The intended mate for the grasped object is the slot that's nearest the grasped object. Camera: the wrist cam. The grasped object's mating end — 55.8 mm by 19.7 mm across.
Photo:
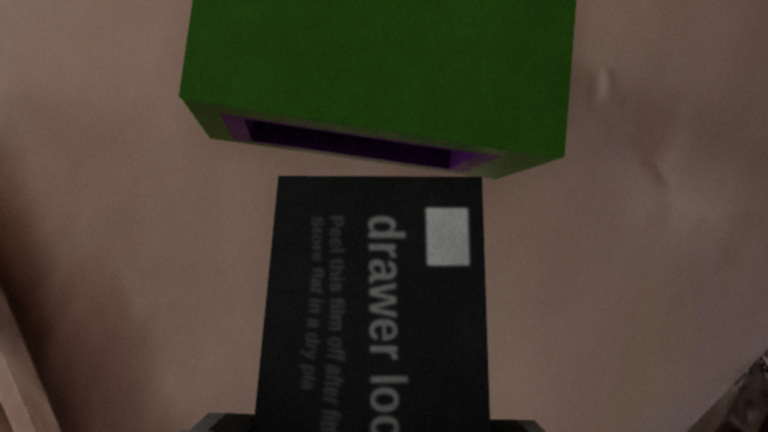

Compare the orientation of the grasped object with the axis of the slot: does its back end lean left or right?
Right
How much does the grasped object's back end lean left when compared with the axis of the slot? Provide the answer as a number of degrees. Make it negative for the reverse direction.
-5
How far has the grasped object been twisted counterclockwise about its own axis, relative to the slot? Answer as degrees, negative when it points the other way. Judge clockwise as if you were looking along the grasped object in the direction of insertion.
10
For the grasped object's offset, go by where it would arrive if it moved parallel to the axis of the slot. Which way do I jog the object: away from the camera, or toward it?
toward
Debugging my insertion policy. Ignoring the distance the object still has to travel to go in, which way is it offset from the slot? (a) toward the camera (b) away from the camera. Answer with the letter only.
b
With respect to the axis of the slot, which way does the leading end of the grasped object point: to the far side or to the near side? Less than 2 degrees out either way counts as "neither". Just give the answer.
neither
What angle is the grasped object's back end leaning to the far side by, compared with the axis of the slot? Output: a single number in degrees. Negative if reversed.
0
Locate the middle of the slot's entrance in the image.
(359, 147)
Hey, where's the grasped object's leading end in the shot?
(380, 179)
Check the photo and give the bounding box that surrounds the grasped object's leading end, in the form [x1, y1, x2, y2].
[278, 170, 482, 187]
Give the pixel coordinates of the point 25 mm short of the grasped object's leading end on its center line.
(377, 268)
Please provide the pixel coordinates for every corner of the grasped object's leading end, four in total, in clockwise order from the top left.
(278, 170), (482, 176), (467, 187), (290, 182)
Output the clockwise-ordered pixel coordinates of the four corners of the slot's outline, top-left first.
(244, 119), (478, 154), (449, 169), (251, 140)
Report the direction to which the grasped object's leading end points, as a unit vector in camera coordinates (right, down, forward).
[0.02, -1.00, 0.09]
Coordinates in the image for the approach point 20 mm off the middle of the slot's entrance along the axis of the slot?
(352, 218)
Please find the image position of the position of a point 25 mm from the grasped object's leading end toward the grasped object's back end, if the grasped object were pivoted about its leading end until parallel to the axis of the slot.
(370, 267)
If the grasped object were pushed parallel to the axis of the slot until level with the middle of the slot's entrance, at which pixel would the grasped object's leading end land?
(383, 152)
